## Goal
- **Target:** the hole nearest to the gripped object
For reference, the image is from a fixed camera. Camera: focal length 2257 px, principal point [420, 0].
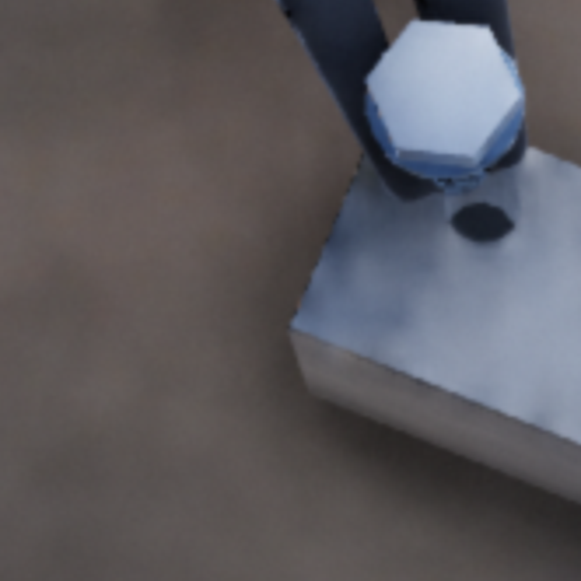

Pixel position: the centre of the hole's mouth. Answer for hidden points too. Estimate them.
[483, 205]
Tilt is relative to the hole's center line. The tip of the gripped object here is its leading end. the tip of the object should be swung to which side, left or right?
left
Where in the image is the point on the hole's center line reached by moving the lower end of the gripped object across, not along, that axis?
[485, 174]
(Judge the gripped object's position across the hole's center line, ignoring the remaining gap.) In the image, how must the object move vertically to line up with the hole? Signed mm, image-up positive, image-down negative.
-1.0 mm
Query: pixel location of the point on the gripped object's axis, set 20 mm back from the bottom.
[443, 93]
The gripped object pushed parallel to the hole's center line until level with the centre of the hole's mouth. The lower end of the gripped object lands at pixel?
[453, 194]
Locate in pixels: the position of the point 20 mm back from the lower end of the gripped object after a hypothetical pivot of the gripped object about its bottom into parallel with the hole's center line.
[456, 95]
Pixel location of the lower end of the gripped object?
[454, 162]
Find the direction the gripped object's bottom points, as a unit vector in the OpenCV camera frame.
[0.05, 0.33, 0.94]
